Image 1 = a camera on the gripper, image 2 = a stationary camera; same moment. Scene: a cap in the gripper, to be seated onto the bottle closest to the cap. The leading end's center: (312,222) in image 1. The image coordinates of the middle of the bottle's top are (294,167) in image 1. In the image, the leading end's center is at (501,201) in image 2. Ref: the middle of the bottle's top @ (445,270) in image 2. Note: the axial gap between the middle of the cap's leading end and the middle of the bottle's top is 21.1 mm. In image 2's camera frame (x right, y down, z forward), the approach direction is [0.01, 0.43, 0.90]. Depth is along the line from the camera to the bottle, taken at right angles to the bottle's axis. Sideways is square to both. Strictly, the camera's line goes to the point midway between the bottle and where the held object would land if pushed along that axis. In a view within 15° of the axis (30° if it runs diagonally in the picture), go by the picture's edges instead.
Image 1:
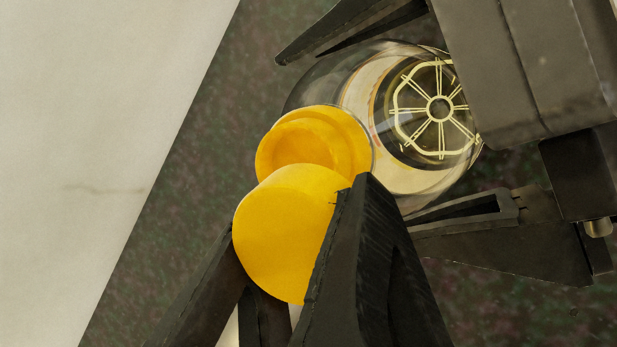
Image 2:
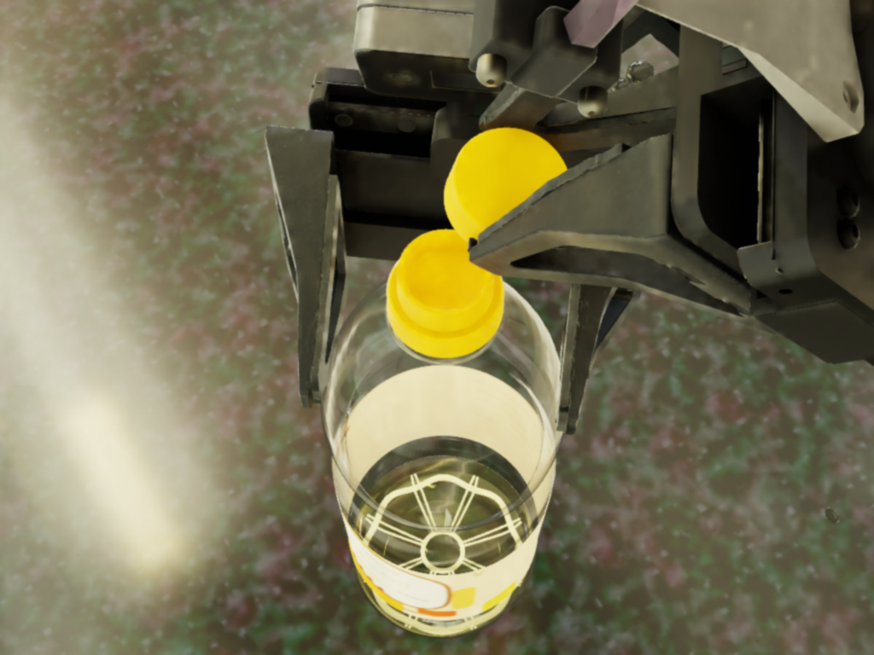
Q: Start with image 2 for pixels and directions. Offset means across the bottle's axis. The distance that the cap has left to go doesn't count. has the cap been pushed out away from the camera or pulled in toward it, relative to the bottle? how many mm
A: pushed out away from the camera, 8.4 mm

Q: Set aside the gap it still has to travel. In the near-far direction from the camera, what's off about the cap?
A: It's too far from the camera.

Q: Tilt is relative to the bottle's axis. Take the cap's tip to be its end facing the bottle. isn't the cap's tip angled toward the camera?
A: no

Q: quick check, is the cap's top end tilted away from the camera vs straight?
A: no

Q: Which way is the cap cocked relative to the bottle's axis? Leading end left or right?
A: Left

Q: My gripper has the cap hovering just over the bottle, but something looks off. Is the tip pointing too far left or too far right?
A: Too far left.

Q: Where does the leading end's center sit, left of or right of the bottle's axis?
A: Right

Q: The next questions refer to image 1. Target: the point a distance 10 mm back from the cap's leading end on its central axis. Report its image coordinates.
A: (294,243)

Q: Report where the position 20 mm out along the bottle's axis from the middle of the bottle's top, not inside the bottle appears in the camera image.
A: (261,180)

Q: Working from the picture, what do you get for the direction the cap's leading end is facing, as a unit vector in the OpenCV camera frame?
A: [0.39, -0.36, 0.85]

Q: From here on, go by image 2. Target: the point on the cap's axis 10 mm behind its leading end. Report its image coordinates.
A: (510,184)

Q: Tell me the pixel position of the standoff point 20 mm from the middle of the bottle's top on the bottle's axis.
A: (445,231)

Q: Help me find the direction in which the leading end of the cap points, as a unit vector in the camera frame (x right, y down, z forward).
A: [-0.16, 0.31, 0.94]

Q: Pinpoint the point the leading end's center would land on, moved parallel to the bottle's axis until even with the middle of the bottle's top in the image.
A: (498,243)

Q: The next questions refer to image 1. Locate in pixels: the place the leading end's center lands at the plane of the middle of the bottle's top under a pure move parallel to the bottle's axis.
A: (341,202)

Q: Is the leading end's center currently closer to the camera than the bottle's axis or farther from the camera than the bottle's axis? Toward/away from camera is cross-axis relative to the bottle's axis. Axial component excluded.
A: Closer
